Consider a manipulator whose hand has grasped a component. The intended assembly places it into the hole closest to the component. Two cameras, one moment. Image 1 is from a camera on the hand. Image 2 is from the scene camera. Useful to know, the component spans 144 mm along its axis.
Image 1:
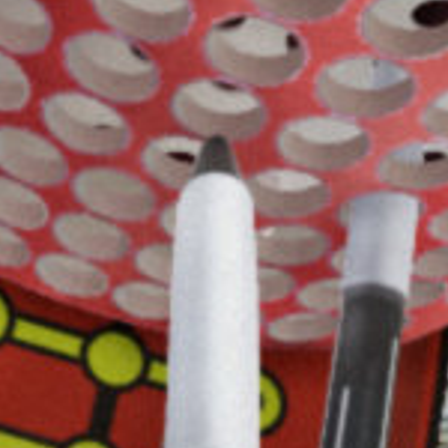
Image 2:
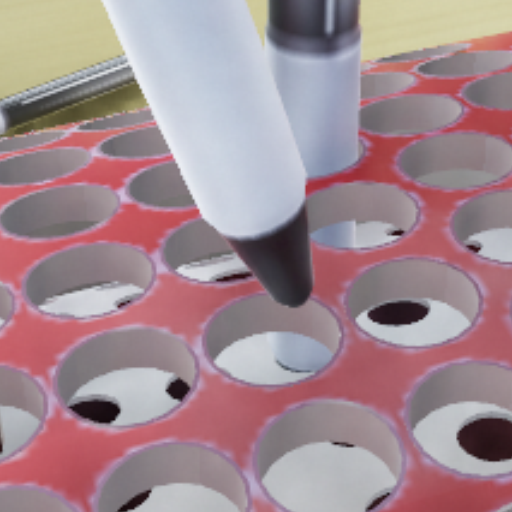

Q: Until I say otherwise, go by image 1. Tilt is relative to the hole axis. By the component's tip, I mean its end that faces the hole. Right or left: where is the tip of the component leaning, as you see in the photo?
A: left
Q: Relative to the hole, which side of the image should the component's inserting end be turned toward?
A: Right
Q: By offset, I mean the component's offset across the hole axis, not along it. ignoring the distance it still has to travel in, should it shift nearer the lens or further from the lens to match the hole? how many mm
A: nearer the lens, 3 mm
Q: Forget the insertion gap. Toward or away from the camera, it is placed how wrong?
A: Too far away from the camera
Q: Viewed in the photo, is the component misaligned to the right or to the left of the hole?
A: Right
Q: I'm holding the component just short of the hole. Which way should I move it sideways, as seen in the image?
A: Left.
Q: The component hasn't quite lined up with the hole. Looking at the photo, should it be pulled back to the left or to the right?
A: It should be pulled back to the left.
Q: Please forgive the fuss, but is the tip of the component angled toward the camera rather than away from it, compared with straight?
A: No
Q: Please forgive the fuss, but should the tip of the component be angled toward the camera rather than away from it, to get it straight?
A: Yes
